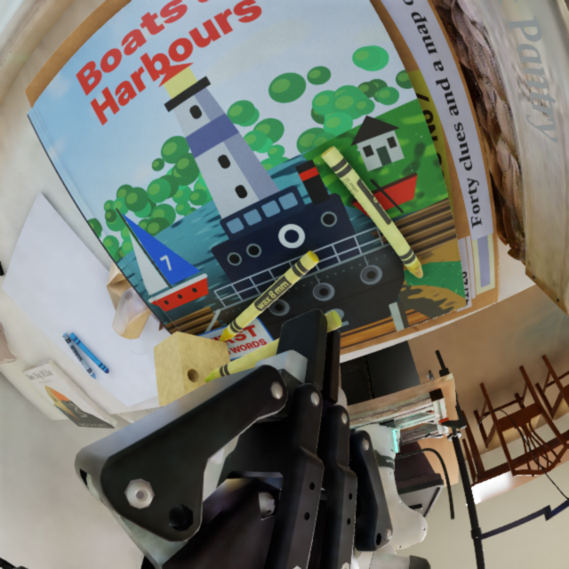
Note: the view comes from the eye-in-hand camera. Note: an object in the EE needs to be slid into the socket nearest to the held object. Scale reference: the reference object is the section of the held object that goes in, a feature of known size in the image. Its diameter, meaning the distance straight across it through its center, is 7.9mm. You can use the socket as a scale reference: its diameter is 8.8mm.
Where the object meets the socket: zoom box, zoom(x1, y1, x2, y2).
zoom(170, 340, 270, 440)
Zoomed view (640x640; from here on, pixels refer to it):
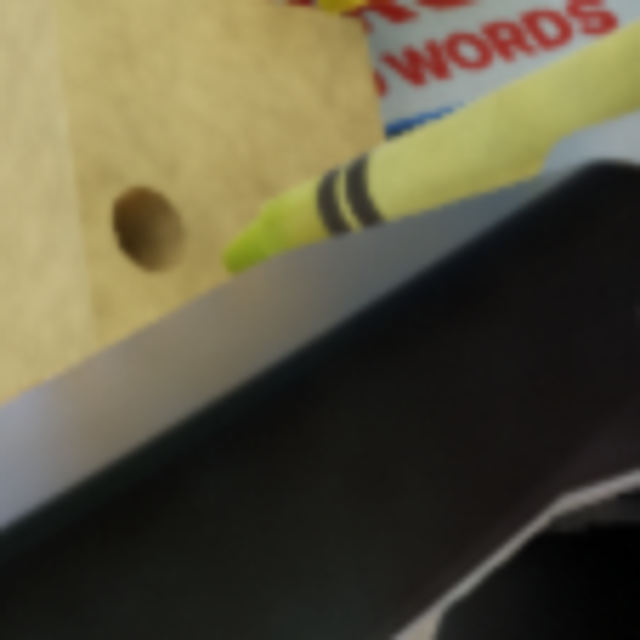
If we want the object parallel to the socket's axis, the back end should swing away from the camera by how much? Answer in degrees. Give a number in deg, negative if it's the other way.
1
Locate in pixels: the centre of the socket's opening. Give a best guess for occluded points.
(149, 229)
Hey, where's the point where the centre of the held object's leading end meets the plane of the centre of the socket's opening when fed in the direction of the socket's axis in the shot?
(212, 272)
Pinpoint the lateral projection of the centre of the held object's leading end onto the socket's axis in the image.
(166, 221)
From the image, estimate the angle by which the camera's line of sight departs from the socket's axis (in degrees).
42 deg
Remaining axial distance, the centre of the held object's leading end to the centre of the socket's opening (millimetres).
2.8 mm
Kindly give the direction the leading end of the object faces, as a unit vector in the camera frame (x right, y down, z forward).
[-0.78, 0.48, 0.41]
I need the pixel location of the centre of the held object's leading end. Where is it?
(230, 263)
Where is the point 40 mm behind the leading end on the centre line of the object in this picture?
(531, 127)
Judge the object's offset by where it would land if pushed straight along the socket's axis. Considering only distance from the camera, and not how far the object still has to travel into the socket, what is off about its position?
It is too far from the camera
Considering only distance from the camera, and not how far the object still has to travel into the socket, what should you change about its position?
Move it closer to the camera
